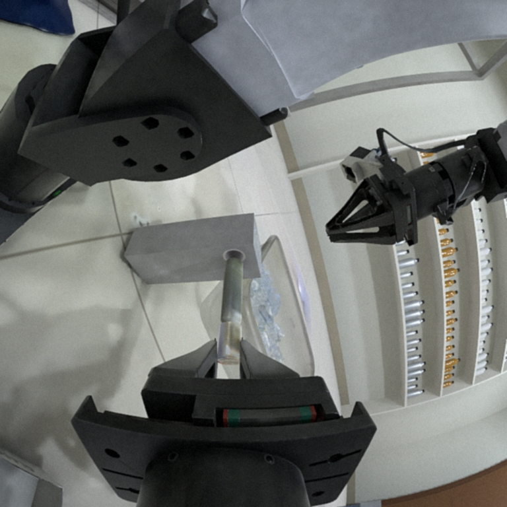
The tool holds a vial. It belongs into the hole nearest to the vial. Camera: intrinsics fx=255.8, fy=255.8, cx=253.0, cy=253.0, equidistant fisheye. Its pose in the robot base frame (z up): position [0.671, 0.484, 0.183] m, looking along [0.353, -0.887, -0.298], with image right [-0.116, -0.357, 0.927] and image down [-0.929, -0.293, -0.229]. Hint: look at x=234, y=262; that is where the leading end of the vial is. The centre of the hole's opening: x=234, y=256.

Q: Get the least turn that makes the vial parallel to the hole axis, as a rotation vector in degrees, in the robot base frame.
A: [0, -1, 1]
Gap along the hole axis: 5.0 mm
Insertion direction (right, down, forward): [0.01, -0.77, 0.63]
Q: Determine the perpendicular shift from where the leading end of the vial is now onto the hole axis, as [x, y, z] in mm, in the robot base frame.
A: [0.7, 1.8, 0.7]
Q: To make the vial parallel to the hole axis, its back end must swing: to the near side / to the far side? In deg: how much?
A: Far side, 2°
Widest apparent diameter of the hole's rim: 19 px
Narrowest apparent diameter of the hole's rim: 12 px
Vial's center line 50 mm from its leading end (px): x=231, y=318
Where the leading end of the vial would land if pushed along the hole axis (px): x=234, y=257
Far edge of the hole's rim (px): x=233, y=262
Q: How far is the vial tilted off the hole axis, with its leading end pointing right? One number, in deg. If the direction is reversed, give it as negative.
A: -1
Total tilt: 2°
